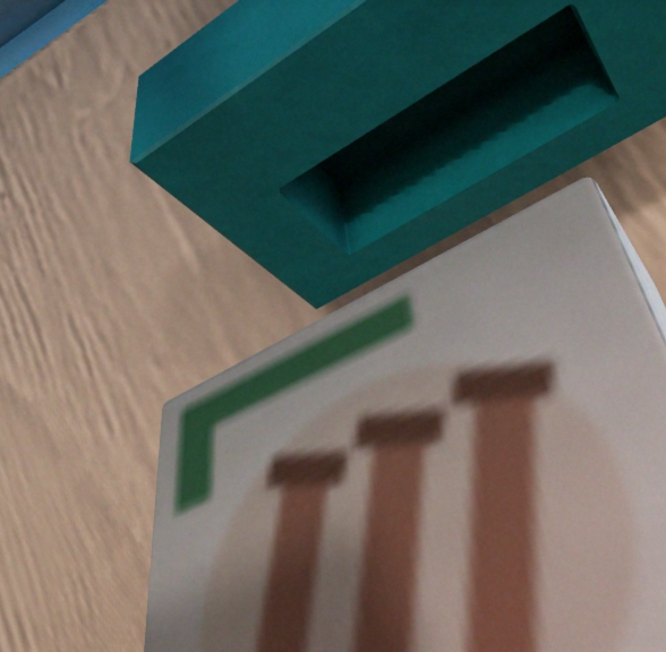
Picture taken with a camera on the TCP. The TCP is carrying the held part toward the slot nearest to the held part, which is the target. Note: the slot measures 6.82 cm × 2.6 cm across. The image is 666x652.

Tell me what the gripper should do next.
Shift the held part 15.3 mm right and 18.4 mm away from the camera. Then slide it straight in.

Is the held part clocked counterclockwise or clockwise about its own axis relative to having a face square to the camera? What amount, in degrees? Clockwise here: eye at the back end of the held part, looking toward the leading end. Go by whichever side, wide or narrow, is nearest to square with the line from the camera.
26° counterclockwise
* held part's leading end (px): [399, 343]
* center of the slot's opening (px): [445, 145]
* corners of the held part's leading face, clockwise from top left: [158, 402], [589, 169], [655, 281], [270, 461]
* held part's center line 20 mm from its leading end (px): [422, 470]
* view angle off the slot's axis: 40°
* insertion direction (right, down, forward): [-0.14, -0.77, 0.62]
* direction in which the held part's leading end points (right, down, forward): [-0.14, -0.77, 0.62]
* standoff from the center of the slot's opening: 60.4 mm
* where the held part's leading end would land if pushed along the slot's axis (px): [352, 91]
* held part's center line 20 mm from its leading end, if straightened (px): [423, 470]
